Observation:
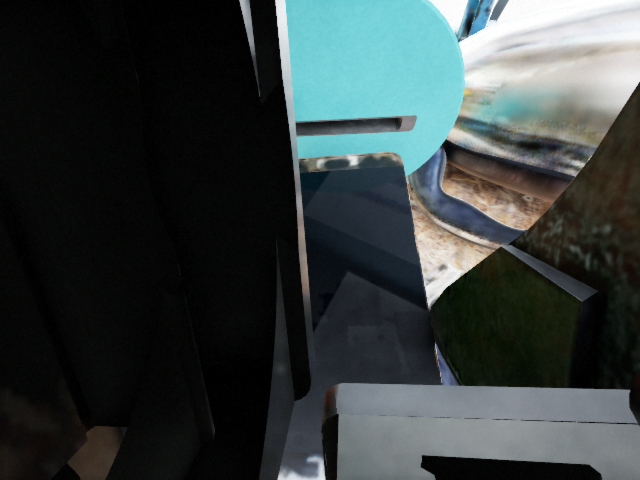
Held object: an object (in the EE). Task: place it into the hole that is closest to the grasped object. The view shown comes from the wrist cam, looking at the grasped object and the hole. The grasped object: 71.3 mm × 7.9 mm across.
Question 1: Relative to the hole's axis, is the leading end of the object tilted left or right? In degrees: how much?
0.6° left
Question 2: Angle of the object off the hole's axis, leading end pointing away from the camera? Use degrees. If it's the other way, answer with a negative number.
-1.5
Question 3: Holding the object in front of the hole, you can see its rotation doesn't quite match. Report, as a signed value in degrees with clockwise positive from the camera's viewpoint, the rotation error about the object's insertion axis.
-2.0 degrees
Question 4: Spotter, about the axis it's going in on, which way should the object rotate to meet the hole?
Clockwise
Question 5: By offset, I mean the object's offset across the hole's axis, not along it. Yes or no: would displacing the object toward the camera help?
Yes
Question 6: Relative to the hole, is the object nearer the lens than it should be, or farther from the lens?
Farther
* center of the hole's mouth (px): (340, 127)
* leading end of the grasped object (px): (338, 159)
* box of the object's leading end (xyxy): [284, 150, 394, 166]
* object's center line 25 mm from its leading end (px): (339, 193)
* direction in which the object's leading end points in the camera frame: [0.01, -0.89, 0.45]
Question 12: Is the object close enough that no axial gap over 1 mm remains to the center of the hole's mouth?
no
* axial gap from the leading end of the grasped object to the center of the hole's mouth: 21.5 mm
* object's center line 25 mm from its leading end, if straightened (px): (338, 193)
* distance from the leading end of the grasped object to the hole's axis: 5.4 mm
